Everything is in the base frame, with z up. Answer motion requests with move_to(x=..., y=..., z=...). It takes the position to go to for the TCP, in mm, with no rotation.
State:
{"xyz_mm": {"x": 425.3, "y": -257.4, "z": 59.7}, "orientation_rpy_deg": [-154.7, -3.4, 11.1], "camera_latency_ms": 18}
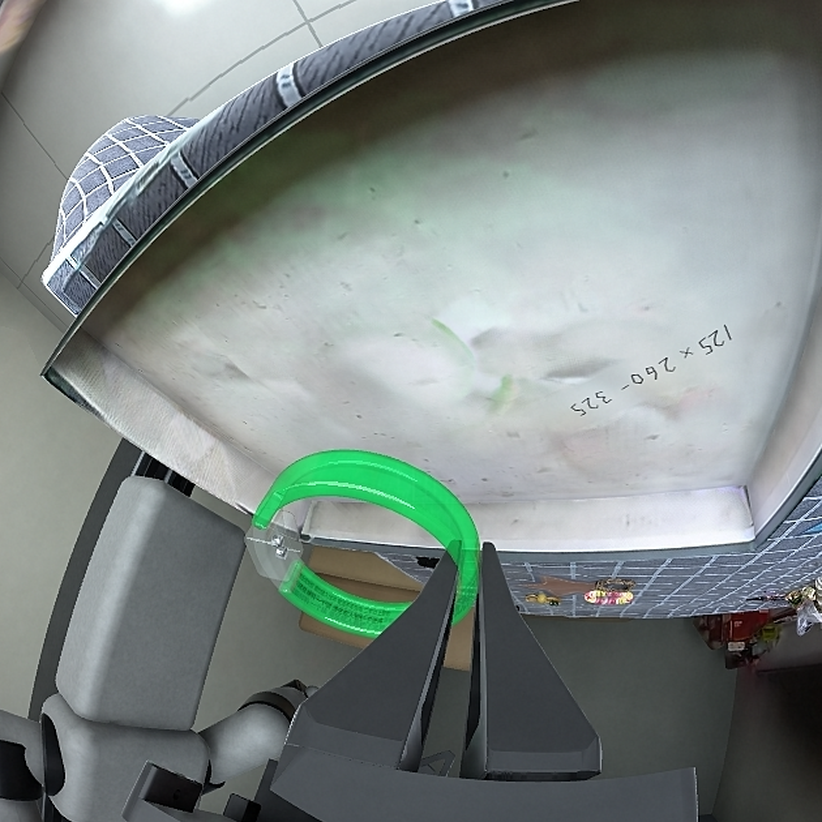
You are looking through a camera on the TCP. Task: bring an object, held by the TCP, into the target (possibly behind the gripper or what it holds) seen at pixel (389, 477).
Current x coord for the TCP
425.3

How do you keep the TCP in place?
move_to(x=425.3, y=-257.4, z=59.7)

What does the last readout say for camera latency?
18 ms

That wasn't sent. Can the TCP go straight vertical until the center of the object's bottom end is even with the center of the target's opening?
move_to(x=425.3, y=-257.4, z=35.5)
